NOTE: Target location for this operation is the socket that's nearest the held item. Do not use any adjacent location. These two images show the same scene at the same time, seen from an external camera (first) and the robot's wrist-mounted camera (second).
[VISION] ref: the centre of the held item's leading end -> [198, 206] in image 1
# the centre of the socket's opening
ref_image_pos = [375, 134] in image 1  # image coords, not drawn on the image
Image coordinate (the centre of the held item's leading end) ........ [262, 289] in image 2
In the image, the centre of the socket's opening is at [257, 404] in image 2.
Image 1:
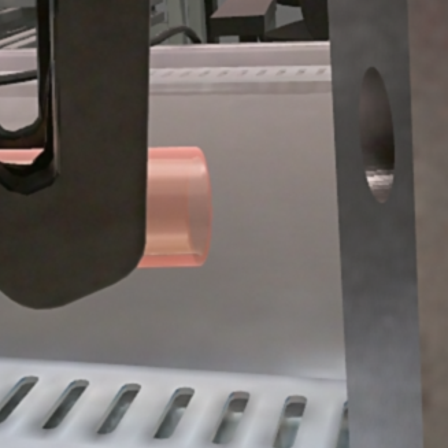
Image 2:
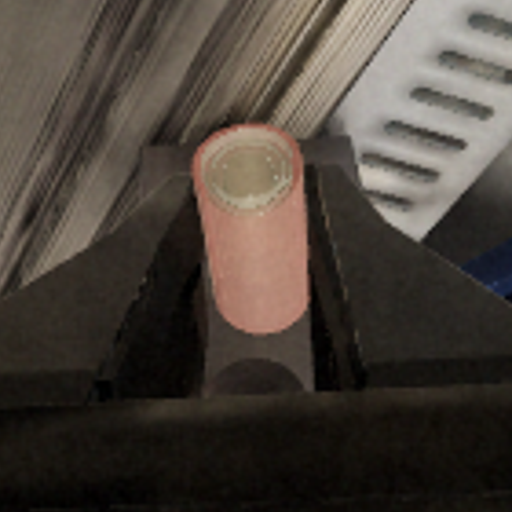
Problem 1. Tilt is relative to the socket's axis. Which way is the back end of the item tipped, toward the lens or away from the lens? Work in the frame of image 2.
Toward the lens
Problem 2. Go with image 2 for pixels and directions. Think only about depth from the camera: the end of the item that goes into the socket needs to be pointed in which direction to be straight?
Toward the camera
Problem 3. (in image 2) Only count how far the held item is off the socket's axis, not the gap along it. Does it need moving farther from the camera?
No.
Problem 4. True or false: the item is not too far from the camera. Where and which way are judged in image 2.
False
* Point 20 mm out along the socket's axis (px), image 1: [217, 148]
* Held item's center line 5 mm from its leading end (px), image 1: [159, 207]
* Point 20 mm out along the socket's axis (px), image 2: [266, 340]
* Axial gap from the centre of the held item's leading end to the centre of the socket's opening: 2.29 cm
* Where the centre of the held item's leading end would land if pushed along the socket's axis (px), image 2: [252, 365]
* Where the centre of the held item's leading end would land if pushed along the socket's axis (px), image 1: [377, 190]
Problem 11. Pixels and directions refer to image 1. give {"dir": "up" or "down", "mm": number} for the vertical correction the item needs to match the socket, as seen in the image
{"dir": "up", "mm": 7.0}
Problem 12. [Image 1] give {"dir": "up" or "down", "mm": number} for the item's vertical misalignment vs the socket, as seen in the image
{"dir": "down", "mm": 7.0}
